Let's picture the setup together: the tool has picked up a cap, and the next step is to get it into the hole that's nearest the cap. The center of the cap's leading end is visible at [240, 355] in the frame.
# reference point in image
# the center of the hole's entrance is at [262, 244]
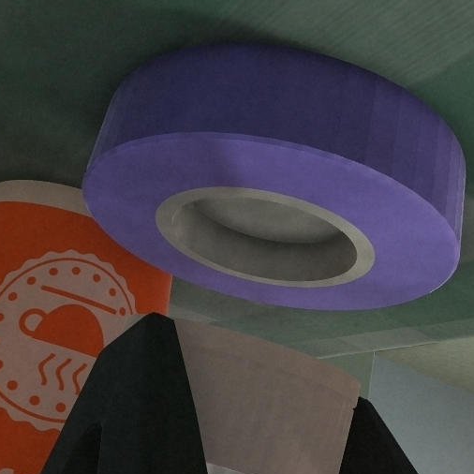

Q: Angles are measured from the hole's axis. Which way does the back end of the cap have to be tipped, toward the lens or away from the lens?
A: Toward the lens
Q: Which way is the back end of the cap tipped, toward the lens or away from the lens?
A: Away from the lens
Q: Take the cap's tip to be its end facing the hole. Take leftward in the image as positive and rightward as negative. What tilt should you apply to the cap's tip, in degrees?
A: 3°
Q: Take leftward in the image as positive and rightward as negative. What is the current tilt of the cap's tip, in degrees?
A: -3°
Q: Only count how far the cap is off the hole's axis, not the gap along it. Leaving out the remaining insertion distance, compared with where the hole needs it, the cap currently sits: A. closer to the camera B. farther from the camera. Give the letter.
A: A
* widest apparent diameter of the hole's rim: 189 px
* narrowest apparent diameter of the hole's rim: 76 px
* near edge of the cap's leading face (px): [244, 333]
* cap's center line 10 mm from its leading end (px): [223, 418]
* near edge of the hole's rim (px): [271, 201]
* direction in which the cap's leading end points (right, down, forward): [0.27, -0.91, 0.31]
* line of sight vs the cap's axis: 82 degrees
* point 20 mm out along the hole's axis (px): [242, 336]
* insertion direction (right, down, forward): [0.21, -0.89, 0.40]
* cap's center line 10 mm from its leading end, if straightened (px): [227, 418]
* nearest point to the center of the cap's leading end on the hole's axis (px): [233, 379]
